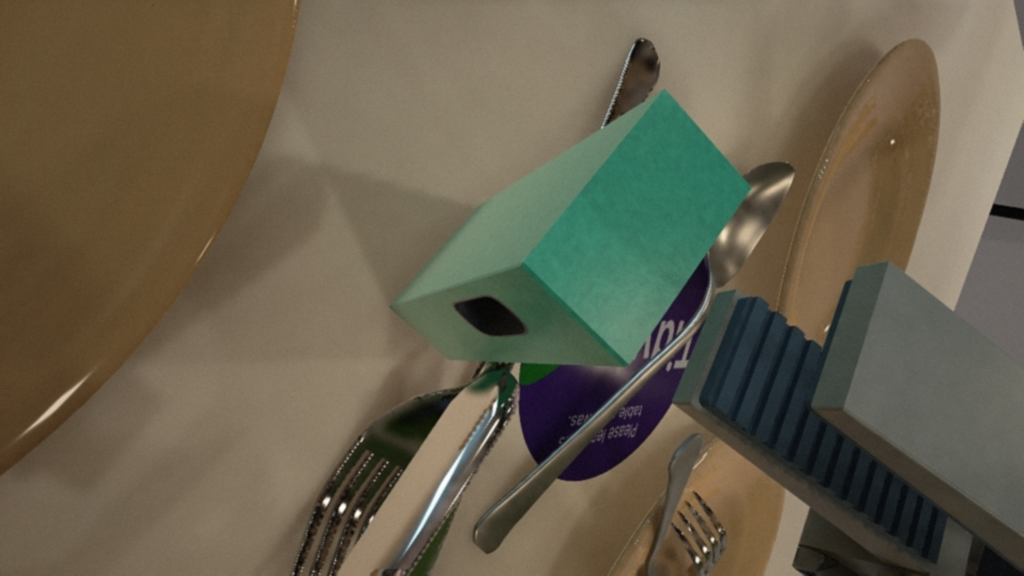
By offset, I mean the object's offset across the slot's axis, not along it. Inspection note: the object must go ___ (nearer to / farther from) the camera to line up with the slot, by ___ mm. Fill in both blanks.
Nearer to, 2.6 mm
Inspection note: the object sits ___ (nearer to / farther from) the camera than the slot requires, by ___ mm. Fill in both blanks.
Farther from, 2.6 mm
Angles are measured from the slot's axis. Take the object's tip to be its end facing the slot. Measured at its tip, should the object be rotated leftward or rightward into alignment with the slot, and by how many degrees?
Rightward, 3°
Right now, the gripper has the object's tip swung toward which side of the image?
Left
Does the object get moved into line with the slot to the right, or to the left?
left
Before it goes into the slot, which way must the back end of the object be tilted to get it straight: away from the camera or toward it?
The back end must be tilted 8° away from the camera.
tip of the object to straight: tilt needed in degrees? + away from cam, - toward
-8°
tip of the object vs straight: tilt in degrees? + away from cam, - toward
+8°
